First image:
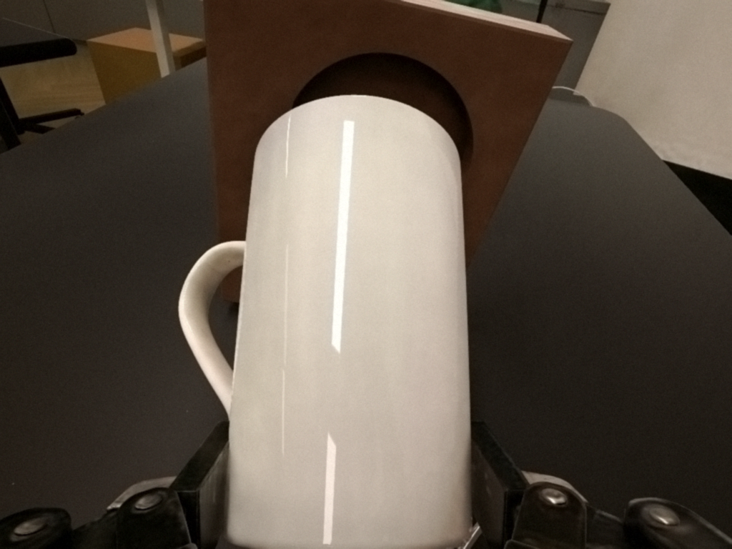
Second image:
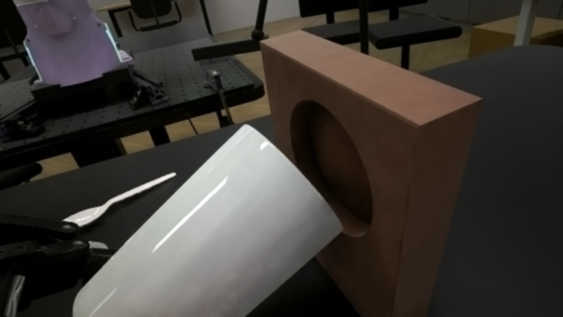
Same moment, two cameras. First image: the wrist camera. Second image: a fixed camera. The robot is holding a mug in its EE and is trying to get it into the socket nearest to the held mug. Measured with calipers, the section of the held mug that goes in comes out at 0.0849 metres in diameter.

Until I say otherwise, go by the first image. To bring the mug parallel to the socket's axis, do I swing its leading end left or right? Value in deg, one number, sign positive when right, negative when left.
1
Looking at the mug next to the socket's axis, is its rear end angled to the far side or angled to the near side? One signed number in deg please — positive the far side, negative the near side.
23
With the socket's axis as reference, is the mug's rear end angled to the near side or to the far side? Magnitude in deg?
Far side, 23 degrees
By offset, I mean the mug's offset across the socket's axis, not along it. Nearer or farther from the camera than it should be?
farther
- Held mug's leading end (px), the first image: (357, 177)
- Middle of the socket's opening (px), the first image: (377, 157)
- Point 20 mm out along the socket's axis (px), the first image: (377, 178)
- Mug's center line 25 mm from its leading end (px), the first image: (356, 227)
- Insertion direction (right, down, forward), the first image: [0.02, -0.65, 0.76]
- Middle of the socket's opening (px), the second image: (325, 169)
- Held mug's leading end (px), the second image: (292, 176)
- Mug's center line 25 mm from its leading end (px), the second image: (262, 205)
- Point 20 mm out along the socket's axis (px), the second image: (296, 182)
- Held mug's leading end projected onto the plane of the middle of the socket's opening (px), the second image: (318, 166)
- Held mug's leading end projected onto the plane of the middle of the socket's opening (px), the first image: (359, 158)
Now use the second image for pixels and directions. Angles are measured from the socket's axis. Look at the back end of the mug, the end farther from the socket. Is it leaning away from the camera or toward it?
Away
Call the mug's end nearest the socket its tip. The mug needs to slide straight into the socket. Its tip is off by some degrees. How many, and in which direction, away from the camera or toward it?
12 degrees, toward the camera.
